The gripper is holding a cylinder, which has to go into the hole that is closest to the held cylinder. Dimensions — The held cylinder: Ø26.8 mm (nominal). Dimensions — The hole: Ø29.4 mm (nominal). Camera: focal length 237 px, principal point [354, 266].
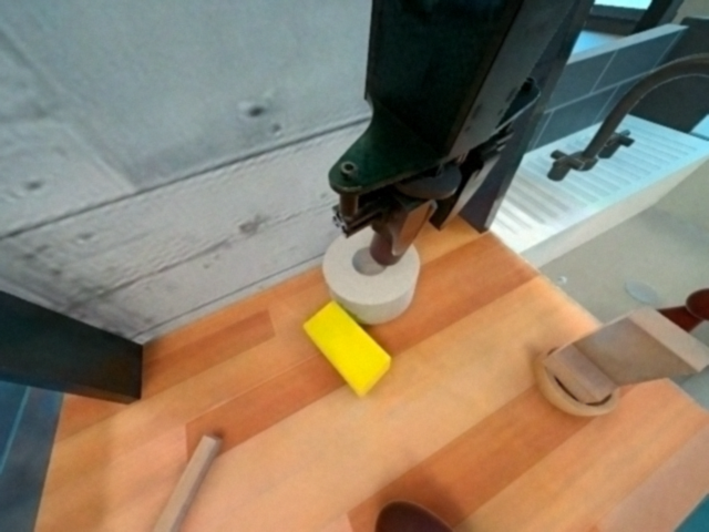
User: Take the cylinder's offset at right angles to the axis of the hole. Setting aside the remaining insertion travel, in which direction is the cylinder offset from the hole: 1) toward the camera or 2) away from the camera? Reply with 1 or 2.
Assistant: 2

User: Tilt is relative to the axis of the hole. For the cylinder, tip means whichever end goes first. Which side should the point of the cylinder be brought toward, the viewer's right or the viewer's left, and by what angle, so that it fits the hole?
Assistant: The viewer's right, 11°

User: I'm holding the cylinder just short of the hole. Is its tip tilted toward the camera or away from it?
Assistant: Away from the camera.

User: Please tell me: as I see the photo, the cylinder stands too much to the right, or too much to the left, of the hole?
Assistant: Too much to the right
